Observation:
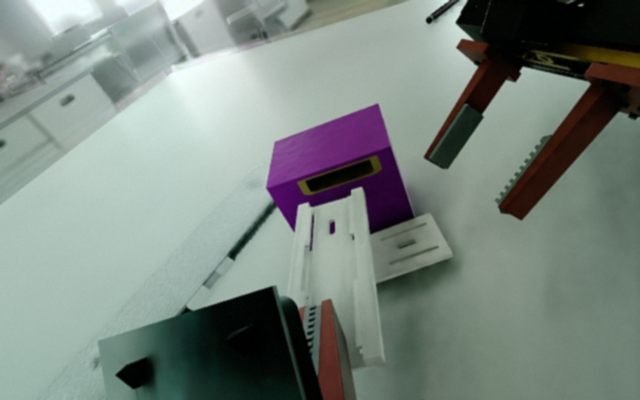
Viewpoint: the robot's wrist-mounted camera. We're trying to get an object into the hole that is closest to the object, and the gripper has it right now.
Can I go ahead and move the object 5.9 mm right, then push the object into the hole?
No. Swing the object's back end 3.3° to the far side, pivoting on its leading end. Then make that move, and push it straight in.
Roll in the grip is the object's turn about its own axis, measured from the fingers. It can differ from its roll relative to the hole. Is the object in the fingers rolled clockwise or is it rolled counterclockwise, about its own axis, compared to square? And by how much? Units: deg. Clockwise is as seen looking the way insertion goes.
2.4° counterclockwise
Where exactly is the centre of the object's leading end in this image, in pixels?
(331, 200)
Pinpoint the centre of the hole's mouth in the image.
(339, 176)
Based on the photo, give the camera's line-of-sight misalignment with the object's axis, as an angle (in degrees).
35.9
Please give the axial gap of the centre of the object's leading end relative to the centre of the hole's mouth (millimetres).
22.0
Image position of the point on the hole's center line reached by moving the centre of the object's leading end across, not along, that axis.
(340, 198)
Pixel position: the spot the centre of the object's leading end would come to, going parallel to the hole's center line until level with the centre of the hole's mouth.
(330, 178)
